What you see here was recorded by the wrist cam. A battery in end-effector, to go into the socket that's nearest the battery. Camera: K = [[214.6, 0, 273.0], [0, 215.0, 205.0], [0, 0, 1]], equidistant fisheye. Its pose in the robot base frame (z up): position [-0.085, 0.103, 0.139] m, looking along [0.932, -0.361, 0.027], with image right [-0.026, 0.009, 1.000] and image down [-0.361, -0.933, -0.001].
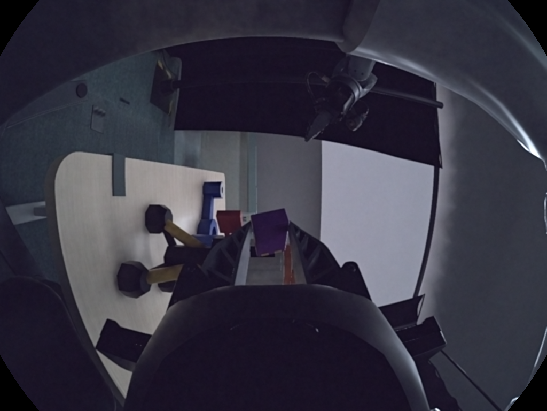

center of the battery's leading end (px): [269, 248]
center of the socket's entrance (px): [261, 251]
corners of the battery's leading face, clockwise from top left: [254, 244], [281, 238], [285, 251], [257, 257]
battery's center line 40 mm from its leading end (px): [269, 224]
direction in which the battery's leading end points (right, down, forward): [-0.01, 0.57, 0.82]
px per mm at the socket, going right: 1.0
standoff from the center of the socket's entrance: 22.1 mm
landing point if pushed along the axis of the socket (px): [269, 261]
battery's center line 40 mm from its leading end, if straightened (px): [270, 214]
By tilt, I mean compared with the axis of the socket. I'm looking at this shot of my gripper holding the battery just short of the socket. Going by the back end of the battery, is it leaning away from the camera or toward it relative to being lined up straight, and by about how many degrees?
Toward the camera, 12°
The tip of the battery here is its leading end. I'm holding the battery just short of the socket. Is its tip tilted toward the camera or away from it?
Away from the camera.
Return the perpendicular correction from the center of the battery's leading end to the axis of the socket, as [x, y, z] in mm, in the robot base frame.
[10.8, 4.3, -7.6]
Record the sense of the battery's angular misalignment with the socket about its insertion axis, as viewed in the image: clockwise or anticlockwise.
anticlockwise
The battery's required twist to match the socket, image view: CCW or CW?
CW
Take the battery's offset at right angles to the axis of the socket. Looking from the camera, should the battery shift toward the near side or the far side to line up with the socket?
Far side
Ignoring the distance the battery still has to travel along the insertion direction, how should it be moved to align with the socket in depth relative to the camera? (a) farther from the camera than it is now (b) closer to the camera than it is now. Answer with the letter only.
a
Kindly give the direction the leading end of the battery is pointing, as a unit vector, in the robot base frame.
[0.56, -0.83, 0.01]
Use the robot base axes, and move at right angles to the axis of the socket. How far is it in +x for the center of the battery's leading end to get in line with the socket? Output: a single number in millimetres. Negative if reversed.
10.8
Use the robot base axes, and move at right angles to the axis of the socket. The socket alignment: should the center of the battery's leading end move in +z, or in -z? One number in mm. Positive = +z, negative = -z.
-7.6
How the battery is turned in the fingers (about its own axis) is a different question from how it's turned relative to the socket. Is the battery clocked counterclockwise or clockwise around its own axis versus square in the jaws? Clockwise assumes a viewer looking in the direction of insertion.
counterclockwise
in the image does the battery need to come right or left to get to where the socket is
left
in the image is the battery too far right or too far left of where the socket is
too far right
